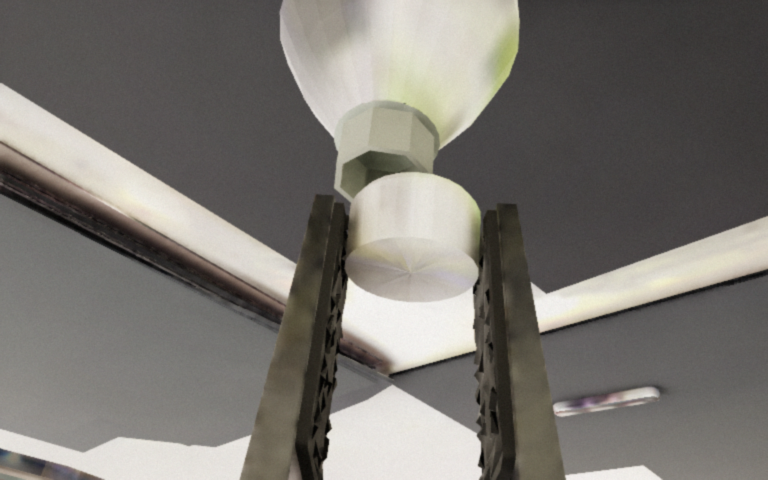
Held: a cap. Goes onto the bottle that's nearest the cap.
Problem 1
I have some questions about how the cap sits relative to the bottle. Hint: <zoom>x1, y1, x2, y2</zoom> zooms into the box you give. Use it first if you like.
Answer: <zoom>270, 90, 560, 380</zoom>
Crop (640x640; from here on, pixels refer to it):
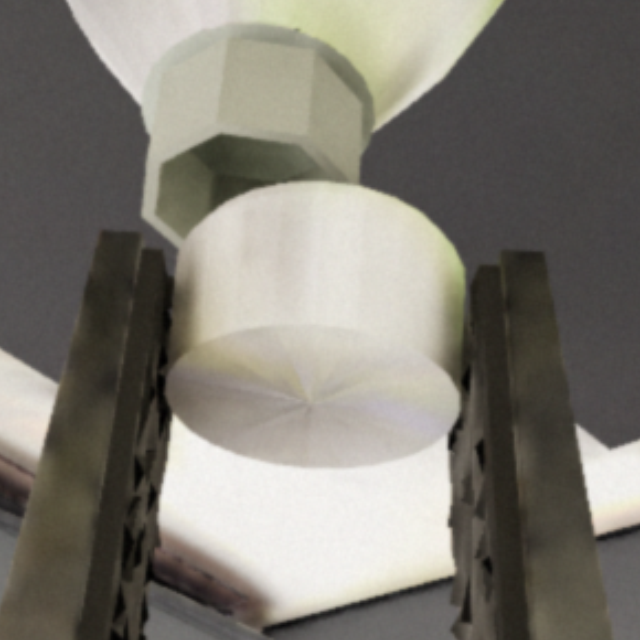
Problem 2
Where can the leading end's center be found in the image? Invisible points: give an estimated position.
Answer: (320,261)
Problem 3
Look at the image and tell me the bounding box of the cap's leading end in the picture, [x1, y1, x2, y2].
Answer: [183, 175, 459, 334]
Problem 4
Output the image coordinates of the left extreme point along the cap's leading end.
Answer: (183,250)
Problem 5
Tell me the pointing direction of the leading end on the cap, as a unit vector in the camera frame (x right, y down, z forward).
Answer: [0.08, -0.85, 0.53]
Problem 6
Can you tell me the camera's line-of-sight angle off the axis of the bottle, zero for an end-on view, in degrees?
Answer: 47.5
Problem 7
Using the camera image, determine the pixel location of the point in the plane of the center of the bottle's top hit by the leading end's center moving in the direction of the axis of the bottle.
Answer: (324,208)
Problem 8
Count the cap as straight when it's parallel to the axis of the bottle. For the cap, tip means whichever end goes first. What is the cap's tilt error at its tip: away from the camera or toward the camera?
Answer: The tip is off by 5.2° toward the camera.
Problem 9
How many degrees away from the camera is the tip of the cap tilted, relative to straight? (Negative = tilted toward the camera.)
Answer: -5.2°
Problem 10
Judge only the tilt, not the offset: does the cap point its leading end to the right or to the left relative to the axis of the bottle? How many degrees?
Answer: 0.2° left
